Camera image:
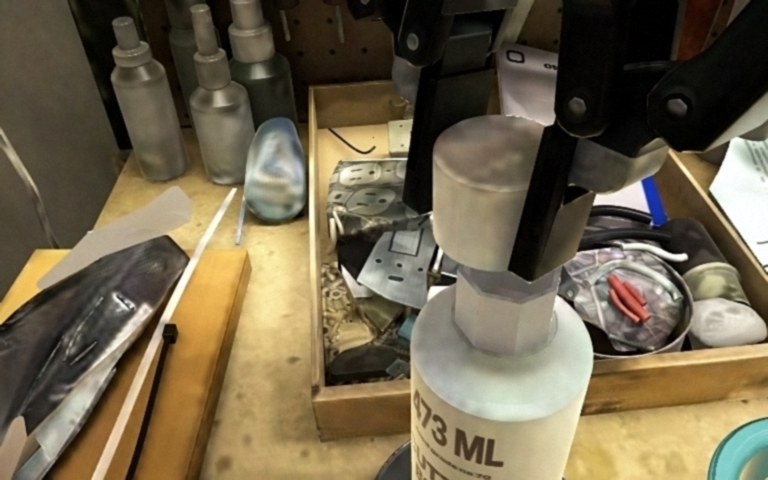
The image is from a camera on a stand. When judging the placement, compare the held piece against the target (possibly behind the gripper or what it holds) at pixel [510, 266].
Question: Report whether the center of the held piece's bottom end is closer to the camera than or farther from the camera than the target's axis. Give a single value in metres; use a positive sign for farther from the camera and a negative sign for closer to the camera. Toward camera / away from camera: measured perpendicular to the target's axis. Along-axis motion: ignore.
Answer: 0.0086
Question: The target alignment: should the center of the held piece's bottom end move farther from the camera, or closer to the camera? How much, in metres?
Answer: 0.0086 m closer
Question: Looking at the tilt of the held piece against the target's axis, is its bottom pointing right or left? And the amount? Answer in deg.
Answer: 1° right
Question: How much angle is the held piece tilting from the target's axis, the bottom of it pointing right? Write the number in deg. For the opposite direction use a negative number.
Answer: 1
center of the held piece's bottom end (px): (494, 230)
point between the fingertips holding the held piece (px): (484, 234)
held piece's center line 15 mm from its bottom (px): (498, 183)
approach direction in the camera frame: [0.03, 0.76, 0.65]
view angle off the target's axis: 47°
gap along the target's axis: 0.0041 m
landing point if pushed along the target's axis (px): (493, 241)
